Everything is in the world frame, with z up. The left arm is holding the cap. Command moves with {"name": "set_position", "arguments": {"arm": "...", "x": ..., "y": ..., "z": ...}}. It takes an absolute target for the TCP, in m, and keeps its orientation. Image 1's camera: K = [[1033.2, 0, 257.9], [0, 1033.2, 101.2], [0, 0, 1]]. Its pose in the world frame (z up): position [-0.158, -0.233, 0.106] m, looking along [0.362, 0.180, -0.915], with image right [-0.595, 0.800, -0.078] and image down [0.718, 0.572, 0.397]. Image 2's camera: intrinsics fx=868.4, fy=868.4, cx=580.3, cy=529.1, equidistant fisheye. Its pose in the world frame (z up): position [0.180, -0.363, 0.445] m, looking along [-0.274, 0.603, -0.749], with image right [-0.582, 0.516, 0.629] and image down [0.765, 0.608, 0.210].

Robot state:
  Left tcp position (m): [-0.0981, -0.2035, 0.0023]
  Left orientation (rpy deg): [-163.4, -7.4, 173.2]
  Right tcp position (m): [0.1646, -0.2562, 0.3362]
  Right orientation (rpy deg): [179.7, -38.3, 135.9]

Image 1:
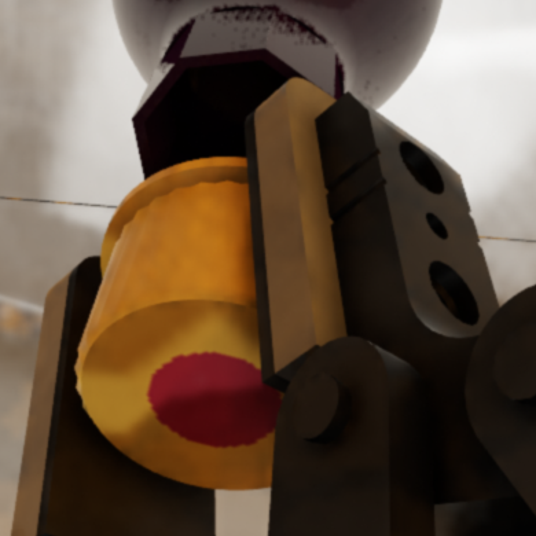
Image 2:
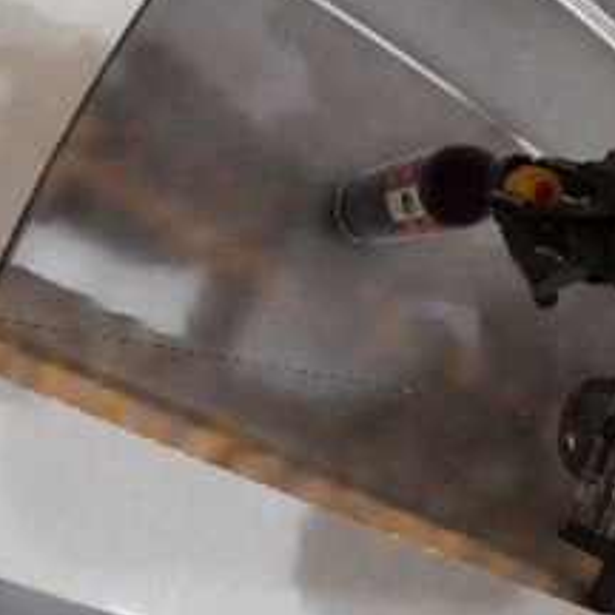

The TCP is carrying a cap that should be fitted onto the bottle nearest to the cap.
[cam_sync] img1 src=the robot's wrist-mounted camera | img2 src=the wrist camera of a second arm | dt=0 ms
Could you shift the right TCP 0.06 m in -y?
{"name": "set_position", "arguments": {"arm": "right", "x": 0.1646, "y": -0.3162, "z": 0.3362}}
